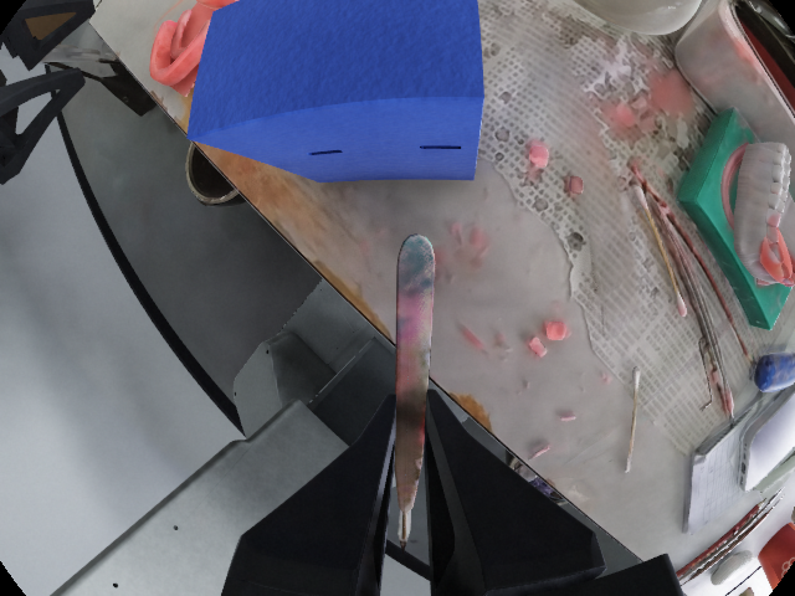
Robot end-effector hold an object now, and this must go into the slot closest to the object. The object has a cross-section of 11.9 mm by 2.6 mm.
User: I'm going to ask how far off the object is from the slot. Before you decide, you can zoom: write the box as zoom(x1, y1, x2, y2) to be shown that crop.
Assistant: zoom(230, 80, 570, 420)
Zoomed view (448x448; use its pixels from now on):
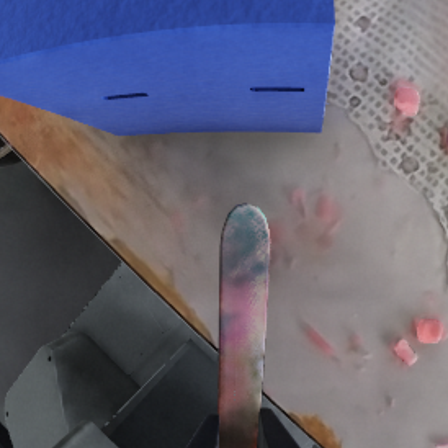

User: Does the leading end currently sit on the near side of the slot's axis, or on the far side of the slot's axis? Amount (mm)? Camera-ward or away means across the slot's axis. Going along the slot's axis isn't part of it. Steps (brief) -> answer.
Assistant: Leading end at (246, 202), slot at (277, 89)
Gap along the axis ≈ 27.5 mm
Pushed straight in, it lands at (249, 90)
Its miss has a component of 1.5 px to the far side
Scale that way ≈ 1.15 px/mm
Offset = 1.5 / 1.15 = 1.3 mm
So: 1.3 mm to the far side

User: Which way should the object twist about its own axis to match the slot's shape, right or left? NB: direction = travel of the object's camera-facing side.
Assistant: Left

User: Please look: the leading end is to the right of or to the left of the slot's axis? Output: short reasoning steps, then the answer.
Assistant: Leading end at (246, 202), slot at (277, 89)
Gap along the axis ≈ 27.5 mm
Pushed straight in, it lands at (249, 90)
Its miss has a component of 28.5 px left
Scale that way ≈ 4.23 px/mm
Offset = 28.5 / 4.23 = 6.7 mm
So: Left
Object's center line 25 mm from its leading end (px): (243, 307)
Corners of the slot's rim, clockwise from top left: (249, 87), (304, 87), (304, 91), (251, 91)
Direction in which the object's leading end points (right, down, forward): [0.03, -0.99, -0.14]
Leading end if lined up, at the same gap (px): (275, 203)
